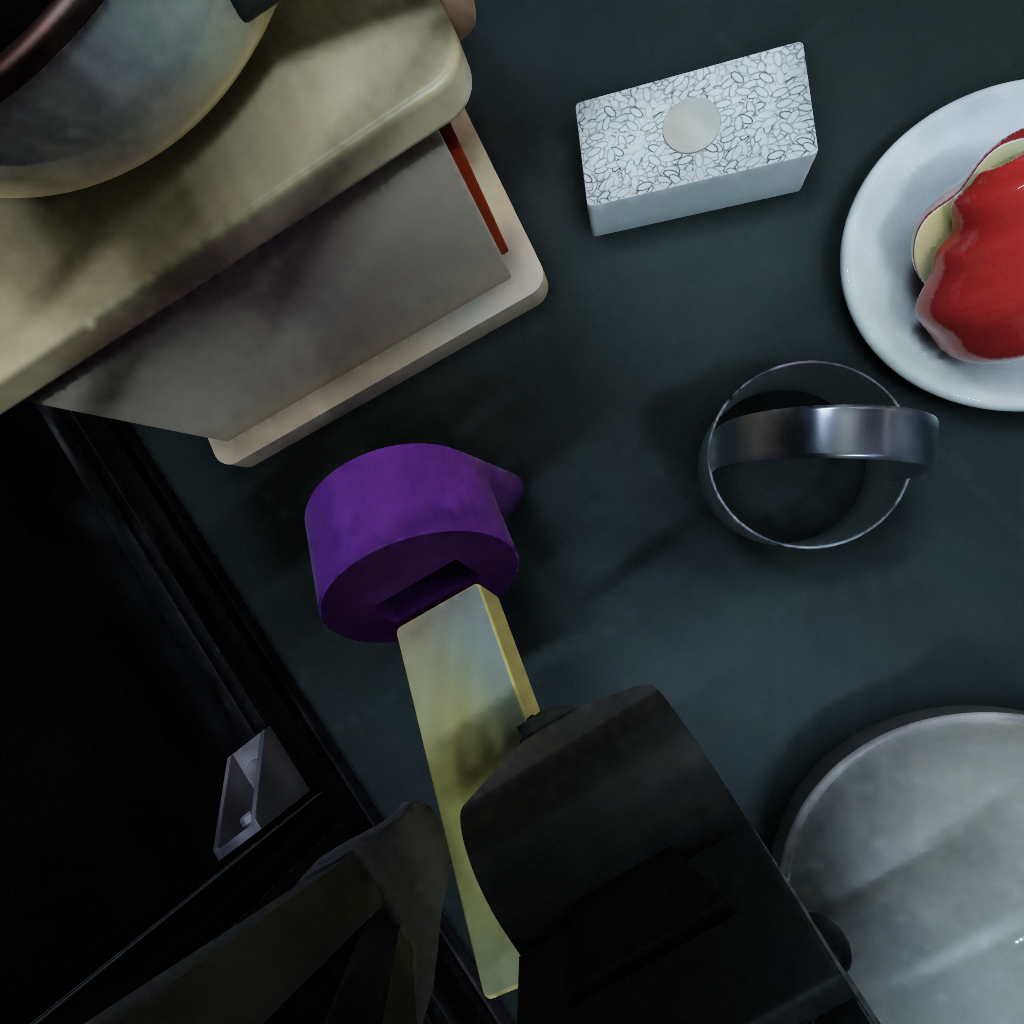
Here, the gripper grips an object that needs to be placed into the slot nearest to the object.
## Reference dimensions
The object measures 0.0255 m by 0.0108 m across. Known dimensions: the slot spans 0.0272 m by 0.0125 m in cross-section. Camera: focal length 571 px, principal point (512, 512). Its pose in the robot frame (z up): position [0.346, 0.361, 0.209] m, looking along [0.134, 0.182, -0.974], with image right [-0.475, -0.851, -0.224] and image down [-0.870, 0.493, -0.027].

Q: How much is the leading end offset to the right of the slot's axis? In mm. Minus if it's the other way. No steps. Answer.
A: 4
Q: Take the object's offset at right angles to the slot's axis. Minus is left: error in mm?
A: 4 mm
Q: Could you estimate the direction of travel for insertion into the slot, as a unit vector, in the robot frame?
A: [0.89, 0.00, -0.45]
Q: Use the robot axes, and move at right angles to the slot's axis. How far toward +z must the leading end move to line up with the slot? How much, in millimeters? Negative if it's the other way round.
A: 4
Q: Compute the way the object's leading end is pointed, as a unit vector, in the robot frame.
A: [0.89, 0.01, -0.46]
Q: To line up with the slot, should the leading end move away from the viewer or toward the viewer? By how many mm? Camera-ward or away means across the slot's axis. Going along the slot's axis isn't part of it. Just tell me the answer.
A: toward, 3 mm
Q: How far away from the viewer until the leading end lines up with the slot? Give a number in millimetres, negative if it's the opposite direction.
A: -3
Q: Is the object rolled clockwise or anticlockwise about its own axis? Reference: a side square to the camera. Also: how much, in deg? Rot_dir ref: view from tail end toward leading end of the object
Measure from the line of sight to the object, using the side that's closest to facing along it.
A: anticlockwise, 24°
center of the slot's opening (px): (424, 592)
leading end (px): (446, 611)
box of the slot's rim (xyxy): [367, 558, 479, 623]
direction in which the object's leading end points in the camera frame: [-0.33, -0.76, 0.56]
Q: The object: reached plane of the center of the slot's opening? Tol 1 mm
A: no
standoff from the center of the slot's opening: 5 mm
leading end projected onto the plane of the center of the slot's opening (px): (441, 593)
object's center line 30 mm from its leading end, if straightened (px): (480, 724)
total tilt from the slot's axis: 0°
